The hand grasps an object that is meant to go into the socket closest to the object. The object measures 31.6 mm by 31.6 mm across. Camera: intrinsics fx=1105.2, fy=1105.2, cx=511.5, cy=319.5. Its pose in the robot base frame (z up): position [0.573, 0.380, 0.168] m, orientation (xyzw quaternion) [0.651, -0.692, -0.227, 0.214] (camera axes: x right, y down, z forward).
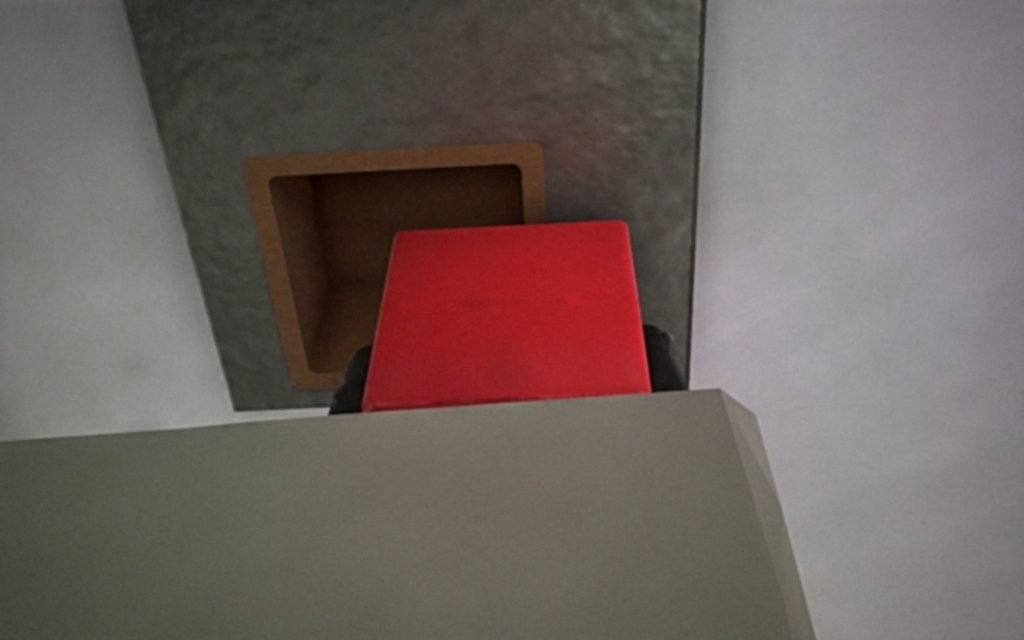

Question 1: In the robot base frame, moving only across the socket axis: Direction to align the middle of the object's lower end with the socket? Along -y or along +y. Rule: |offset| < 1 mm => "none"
+y
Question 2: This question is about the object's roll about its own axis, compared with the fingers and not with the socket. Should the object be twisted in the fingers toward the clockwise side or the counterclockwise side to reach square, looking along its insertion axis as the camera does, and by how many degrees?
the counterclockwise side, 2 degrees
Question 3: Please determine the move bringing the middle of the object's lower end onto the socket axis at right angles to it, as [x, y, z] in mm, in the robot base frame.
[3.4, 15.8, 0.0]
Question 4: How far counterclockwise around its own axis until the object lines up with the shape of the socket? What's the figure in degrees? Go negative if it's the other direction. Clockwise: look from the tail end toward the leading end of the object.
0
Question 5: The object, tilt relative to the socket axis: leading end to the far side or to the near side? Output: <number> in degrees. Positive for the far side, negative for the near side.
1
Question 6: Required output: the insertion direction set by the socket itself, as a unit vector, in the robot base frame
[0.00, 0.00, -1.00]
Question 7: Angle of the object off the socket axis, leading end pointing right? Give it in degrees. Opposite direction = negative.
1
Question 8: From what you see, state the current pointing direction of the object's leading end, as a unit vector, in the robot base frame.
[-0.02, -0.01, -1.00]
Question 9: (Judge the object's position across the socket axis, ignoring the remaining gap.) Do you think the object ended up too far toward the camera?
No
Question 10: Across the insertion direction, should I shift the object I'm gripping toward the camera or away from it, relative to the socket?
I should shift it toward the camera.
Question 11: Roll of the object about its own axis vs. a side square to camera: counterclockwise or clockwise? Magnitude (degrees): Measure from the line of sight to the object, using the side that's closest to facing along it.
counterclockwise, 4 degrees
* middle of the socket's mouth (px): (408, 275)
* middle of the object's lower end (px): (517, 321)
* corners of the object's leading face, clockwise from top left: (393, 231), (627, 219), (628, 401), (419, 410)
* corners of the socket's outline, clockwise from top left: (266, 176), (520, 162), (533, 363), (309, 373)
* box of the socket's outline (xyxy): [266, 162, 533, 373]
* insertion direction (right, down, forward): [0.00, -0.59, 0.81]
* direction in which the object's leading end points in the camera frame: [0.01, -0.58, 0.81]
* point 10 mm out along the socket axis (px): (402, 315)
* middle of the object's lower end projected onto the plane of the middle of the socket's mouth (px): (517, 289)
